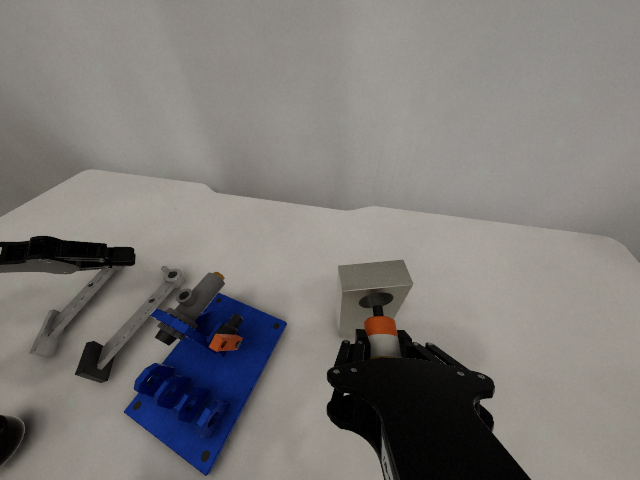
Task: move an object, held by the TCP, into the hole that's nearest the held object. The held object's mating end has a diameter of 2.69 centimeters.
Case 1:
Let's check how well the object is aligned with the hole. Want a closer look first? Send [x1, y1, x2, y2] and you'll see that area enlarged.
[320, 260, 420, 360]
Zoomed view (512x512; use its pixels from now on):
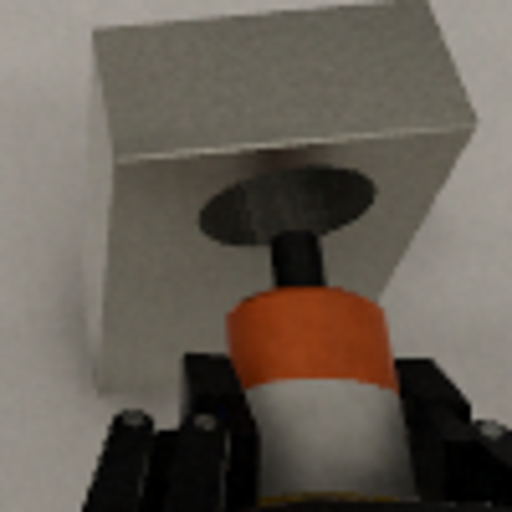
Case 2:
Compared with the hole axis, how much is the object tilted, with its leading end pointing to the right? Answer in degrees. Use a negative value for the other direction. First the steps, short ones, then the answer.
Leading end at [294, 239]
30 mm back along its center line: [316, 416]
If it were straight, that would be at [341, 414]
The difference has a component of 25.2 px to the left
At about 6.22 px/mm, that's 25.2 / 6.22 = 4.1 mm
Its tail end leans asin(4.1 / 30) = 8° that way, so its leading end points to the right
Answer: +8
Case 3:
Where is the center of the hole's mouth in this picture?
[286, 209]
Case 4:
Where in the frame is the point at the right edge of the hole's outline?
[376, 190]
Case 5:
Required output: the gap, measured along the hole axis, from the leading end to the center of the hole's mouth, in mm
4.6 mm
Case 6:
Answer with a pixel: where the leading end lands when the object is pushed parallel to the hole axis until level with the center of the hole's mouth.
[287, 215]
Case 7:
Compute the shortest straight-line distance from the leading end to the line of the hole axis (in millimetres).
2.7 mm
